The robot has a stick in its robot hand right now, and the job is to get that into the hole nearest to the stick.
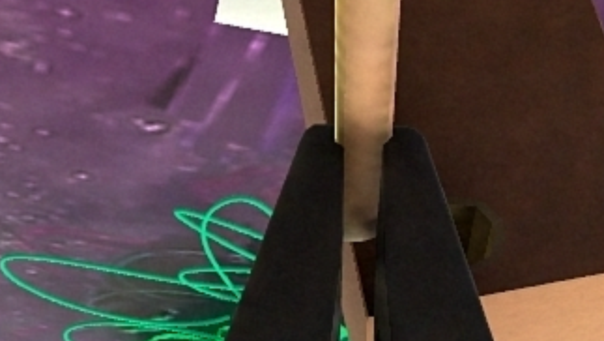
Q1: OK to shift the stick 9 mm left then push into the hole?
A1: Not yet. That move goes the wrong way. Move the stick 9 mm right. Then push it straight in.
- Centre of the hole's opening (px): (447, 237)
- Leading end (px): (360, 228)
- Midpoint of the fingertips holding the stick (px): (362, 162)
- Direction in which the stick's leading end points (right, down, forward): [-0.05, 0.50, 0.87]
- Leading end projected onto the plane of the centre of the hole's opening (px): (360, 245)
